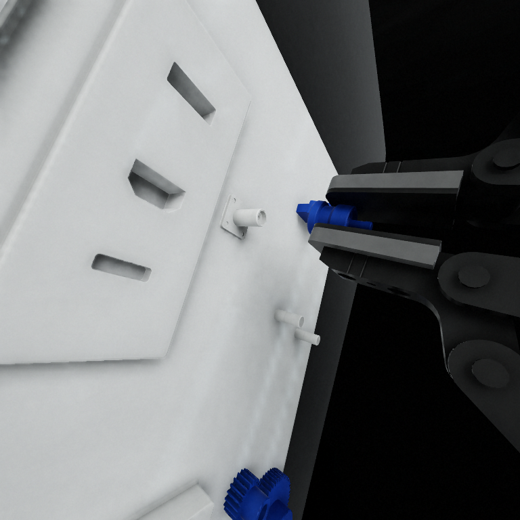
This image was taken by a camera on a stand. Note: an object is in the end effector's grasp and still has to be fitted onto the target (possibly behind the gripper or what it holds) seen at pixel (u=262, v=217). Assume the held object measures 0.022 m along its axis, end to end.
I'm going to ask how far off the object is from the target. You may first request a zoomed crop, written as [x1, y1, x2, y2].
[200, 120, 390, 310]
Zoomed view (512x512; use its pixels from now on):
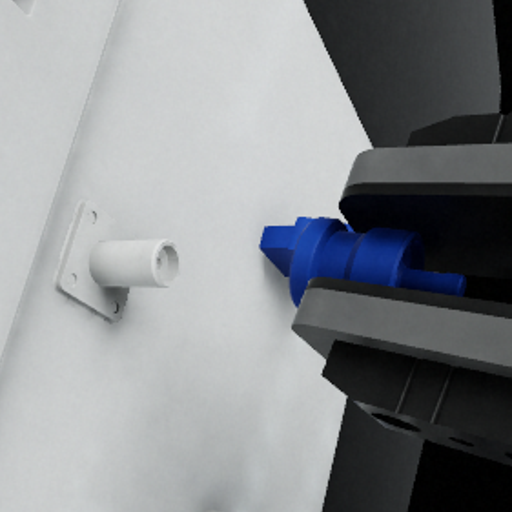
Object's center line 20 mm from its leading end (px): (449, 287)

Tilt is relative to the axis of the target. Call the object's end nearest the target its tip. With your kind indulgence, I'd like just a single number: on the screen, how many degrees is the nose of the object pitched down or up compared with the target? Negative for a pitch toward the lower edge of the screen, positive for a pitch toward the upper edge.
+8°

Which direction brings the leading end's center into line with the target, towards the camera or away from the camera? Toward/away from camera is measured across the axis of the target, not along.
Towards
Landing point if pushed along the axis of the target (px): (175, 265)
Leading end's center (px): (310, 264)
